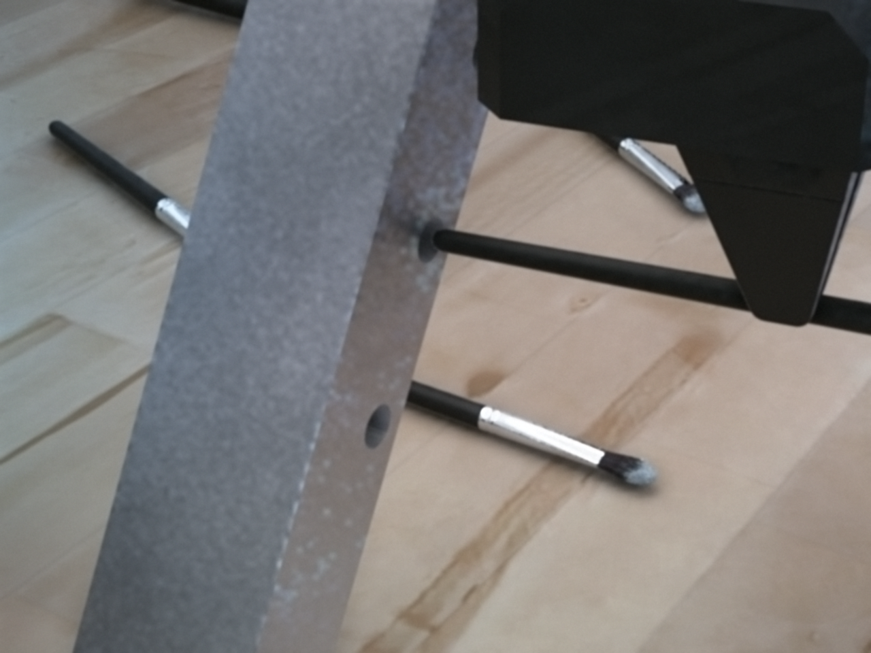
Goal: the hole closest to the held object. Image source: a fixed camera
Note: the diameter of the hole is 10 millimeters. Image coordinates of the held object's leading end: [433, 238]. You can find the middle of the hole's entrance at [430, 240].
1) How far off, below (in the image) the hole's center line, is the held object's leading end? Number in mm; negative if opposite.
-0.5
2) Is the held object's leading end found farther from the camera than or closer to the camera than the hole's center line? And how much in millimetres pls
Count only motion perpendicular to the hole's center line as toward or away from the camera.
Closer, 0.3 mm
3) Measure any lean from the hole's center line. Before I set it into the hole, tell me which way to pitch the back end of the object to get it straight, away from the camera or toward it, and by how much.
Toward the camera by 7°
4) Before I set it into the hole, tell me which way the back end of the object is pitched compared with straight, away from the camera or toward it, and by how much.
Away from the camera by 7°
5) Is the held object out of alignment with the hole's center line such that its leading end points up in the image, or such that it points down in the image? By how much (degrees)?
Down, 7 deg
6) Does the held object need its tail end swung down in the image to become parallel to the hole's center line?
Yes
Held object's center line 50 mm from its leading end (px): [666, 281]
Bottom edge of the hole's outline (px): [423, 263]
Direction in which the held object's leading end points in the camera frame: [-0.93, -0.18, 0.33]
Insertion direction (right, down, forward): [-0.85, -0.30, 0.44]
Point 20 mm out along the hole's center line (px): [514, 267]
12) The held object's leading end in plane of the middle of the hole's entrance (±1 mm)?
Yes
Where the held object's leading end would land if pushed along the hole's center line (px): [431, 237]
